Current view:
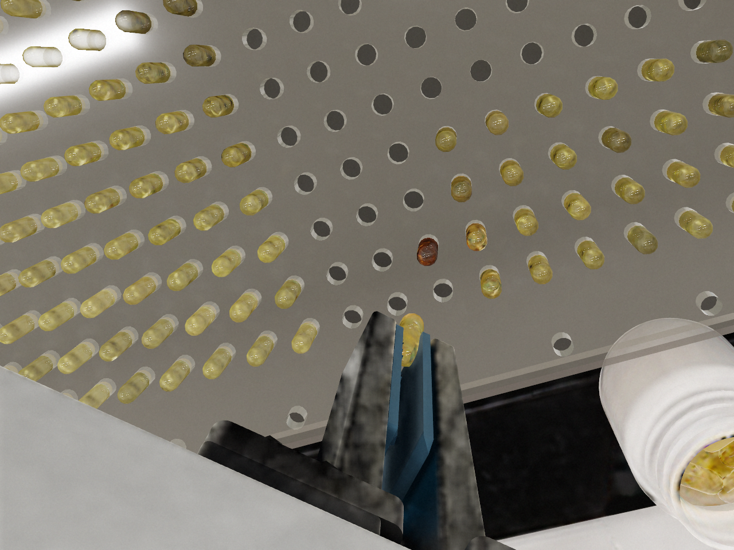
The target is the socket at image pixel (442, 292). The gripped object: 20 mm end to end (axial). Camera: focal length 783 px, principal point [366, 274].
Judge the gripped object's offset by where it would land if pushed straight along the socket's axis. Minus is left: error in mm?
-8 mm

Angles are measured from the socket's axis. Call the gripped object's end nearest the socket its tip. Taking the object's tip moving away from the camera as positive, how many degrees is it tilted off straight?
-12°

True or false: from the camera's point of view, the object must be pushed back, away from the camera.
True

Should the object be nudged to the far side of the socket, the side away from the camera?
Yes
